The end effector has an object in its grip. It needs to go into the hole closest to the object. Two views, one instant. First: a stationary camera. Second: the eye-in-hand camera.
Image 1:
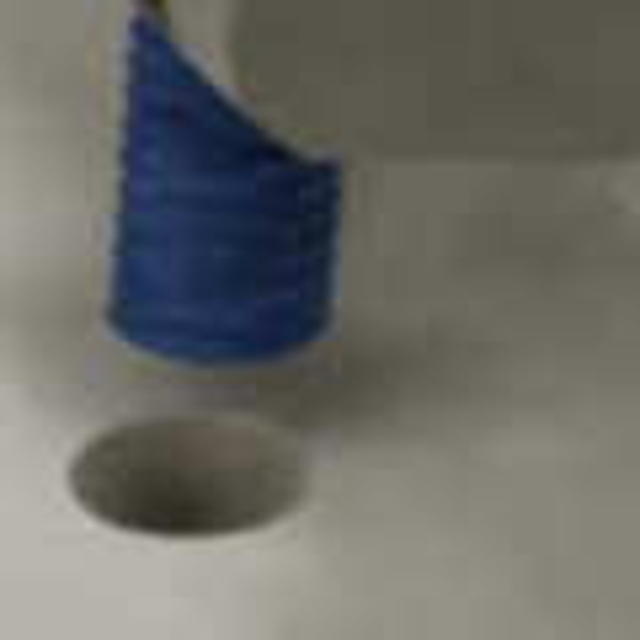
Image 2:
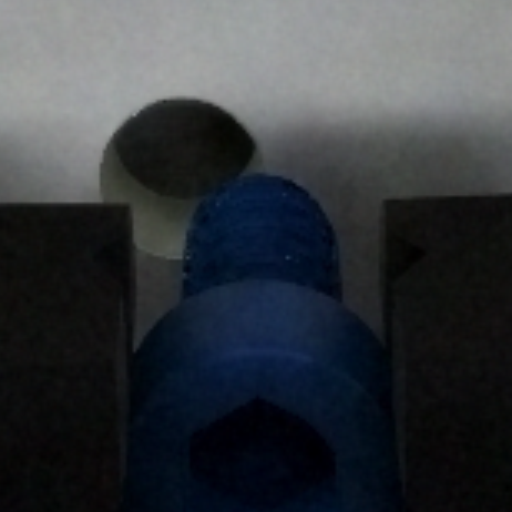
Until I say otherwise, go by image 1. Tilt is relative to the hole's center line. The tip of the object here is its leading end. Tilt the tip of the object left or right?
Right

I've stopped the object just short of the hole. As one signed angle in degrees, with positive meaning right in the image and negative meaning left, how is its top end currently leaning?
6.3°

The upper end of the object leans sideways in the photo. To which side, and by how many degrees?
Right, 6.3°

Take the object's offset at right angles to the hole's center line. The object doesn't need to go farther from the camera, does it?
No, it doesn't.

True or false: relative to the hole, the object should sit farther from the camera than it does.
False

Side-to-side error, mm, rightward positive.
1.1 mm
